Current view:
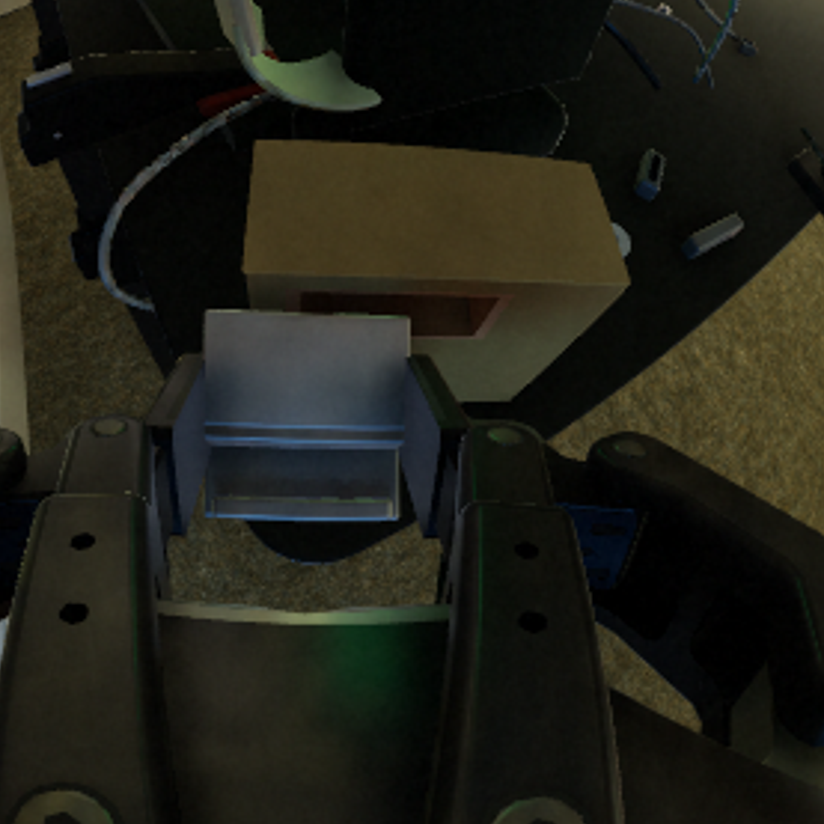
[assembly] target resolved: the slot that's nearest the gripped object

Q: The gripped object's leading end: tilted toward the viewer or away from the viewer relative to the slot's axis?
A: toward
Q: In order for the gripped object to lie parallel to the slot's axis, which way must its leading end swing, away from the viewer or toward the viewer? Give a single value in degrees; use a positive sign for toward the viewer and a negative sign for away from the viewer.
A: -7
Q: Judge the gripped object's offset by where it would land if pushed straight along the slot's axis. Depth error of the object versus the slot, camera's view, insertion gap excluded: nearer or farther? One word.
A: nearer
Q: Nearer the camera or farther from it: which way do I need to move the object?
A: Farther from it.
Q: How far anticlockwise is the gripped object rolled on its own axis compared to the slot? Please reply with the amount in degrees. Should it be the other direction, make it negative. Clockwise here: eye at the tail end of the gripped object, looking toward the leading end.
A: -1
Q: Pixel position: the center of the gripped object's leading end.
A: (306, 326)
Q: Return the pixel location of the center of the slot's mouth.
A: (395, 316)
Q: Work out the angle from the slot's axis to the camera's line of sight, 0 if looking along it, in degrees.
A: 63°
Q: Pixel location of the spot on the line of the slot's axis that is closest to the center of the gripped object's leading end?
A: (396, 328)
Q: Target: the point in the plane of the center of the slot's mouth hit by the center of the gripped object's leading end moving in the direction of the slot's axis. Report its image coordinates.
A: (306, 314)
